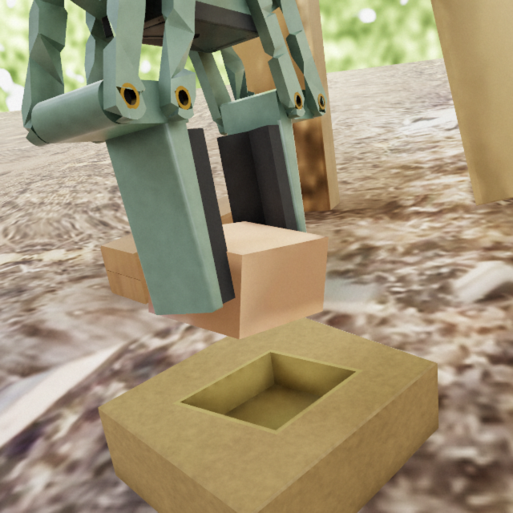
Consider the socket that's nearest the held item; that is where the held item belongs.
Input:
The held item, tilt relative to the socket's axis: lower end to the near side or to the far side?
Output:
near side
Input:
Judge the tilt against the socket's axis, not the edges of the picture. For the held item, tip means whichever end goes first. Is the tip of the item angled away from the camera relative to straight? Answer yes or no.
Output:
no
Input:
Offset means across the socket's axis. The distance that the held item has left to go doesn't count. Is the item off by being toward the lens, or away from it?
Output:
Away from the lens, 2 mm.
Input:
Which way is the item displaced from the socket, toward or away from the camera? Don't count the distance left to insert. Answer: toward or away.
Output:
away
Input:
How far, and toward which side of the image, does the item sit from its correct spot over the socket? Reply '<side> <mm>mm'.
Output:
left 7mm
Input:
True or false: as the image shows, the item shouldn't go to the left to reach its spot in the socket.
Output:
True
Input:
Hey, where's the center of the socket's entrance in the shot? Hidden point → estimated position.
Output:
(268, 386)
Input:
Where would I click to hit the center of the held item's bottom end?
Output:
(237, 311)
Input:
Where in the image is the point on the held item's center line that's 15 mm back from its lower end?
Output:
(238, 268)
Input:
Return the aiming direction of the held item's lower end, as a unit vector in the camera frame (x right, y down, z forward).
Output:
[-0.04, 0.96, 0.27]
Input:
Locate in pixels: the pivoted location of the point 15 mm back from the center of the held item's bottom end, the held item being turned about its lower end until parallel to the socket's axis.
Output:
(230, 270)
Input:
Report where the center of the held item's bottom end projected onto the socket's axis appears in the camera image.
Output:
(258, 311)
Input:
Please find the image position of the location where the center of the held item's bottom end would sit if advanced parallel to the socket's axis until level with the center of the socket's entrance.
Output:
(248, 385)
